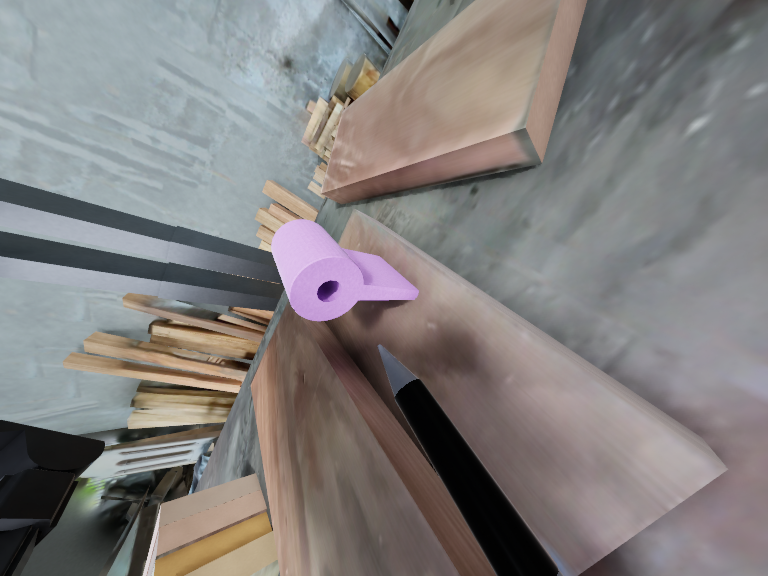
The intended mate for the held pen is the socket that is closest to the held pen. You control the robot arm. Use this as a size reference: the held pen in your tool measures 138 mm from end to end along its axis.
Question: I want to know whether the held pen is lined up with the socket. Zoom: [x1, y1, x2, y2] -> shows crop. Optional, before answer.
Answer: [260, 210, 510, 460]
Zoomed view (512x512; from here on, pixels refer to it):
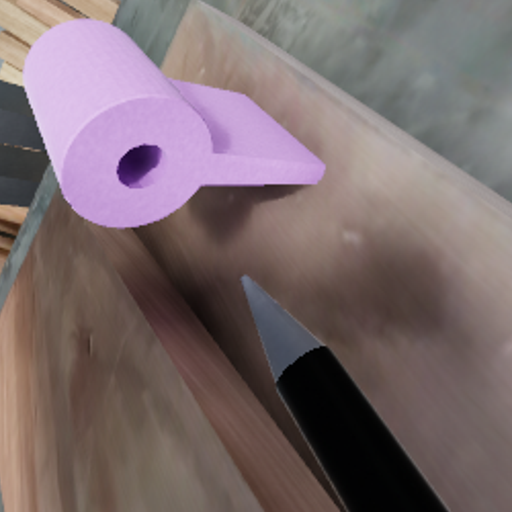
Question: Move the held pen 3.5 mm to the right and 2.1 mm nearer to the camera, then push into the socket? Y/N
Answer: No. That move goes the wrong way. Tilt the held pen's back end 3° nearer to the camera, pivoting on its leading end. Shift the held pen 3.5 mm to the left and 2.1 mm nearer to the camera. Then push it straight in.
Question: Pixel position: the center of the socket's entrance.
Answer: (143, 167)
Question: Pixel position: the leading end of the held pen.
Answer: (244, 277)
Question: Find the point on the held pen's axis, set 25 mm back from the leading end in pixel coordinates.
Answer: (368, 468)
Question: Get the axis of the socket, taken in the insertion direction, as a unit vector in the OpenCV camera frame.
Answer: [-0.50, -0.52, 0.69]
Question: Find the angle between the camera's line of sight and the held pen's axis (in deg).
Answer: 59°
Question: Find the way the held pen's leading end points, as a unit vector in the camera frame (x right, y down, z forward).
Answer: [-0.49, -0.56, 0.66]
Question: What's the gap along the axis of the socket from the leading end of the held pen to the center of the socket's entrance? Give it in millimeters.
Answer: 28.6 mm
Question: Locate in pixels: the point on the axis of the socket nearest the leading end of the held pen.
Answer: (216, 285)
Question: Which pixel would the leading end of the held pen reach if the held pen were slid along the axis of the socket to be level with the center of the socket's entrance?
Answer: (165, 164)
